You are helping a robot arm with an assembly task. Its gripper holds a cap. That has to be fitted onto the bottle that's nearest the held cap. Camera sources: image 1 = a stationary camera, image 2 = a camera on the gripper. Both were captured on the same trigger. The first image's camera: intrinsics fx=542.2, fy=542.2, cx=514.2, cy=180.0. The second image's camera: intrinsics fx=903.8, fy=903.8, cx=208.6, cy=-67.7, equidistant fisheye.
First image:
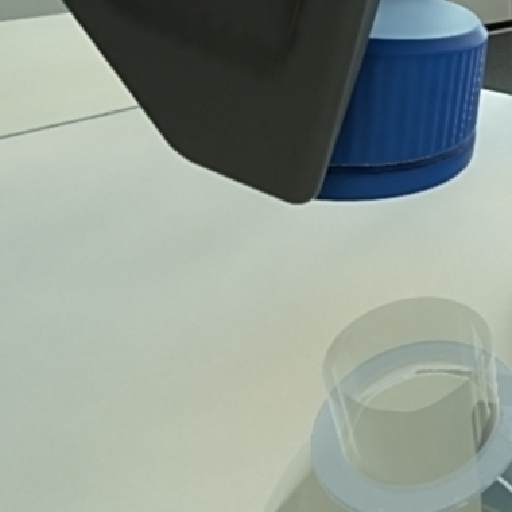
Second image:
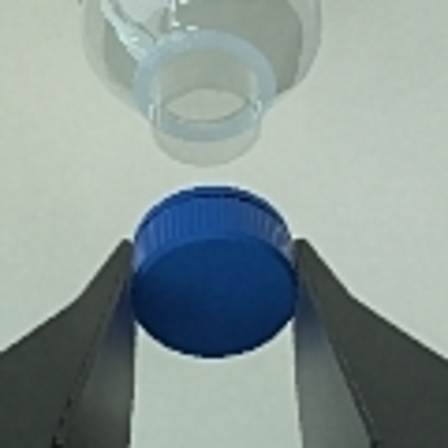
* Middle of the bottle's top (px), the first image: (409, 350)
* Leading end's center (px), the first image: (344, 136)
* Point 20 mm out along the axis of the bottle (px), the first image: (388, 229)
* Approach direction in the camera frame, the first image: [0.05, 0.90, 0.44]
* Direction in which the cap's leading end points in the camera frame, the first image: [-0.17, 0.88, 0.45]
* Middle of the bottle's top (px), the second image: (206, 126)
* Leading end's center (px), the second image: (212, 251)
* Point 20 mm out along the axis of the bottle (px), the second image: (209, 192)
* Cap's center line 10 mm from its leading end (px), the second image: (214, 283)
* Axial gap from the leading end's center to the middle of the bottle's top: 32.7 mm
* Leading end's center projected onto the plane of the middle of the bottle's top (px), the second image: (206, 137)
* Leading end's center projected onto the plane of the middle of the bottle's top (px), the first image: (387, 350)
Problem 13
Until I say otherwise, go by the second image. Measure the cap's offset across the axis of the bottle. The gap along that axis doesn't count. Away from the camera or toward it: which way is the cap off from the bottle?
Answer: away
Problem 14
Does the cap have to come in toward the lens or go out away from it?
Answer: in
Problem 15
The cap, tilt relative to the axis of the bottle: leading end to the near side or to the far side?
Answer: Far side
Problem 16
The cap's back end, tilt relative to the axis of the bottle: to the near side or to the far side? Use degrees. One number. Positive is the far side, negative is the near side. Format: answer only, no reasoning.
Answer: -12
